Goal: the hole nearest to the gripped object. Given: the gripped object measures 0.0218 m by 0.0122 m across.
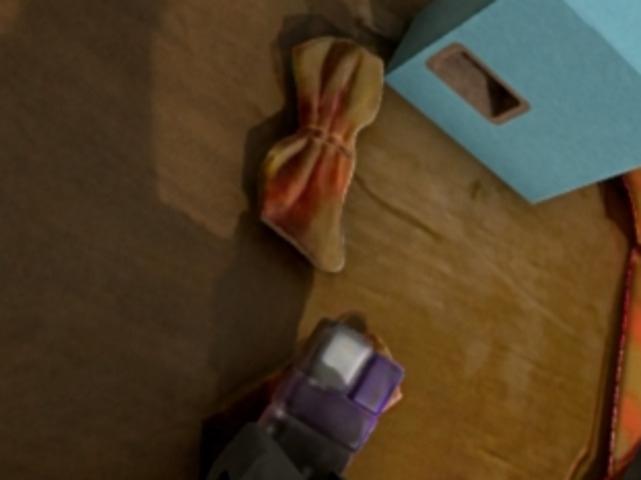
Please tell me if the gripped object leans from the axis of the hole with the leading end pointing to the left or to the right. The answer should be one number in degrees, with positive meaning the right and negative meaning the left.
5
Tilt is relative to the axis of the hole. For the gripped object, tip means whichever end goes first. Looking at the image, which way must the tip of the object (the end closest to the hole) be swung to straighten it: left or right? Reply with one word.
left
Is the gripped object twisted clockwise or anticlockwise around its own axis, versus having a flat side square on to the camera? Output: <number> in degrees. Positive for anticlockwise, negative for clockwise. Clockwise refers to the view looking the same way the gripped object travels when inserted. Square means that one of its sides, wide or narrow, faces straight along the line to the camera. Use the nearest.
-20
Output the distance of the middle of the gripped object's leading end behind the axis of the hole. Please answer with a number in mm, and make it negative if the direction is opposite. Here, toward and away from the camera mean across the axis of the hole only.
-6
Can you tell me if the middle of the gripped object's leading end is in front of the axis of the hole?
yes
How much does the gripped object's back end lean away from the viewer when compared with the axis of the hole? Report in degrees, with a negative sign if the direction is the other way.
16
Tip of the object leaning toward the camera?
Yes
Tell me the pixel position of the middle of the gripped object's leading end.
(365, 339)
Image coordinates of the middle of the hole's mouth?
(477, 85)
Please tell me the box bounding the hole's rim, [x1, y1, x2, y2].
[431, 48, 523, 119]
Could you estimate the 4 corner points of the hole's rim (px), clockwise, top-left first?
(431, 67), (461, 48), (523, 103), (492, 119)
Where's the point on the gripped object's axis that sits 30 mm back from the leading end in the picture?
(296, 451)
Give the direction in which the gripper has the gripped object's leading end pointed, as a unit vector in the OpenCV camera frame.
[0.52, -0.84, 0.12]
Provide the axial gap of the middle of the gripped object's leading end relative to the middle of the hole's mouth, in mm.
83 mm
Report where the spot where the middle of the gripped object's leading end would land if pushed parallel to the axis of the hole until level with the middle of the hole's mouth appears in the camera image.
(496, 78)
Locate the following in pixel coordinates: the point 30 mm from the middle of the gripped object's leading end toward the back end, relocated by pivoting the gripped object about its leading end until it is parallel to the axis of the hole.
(307, 455)
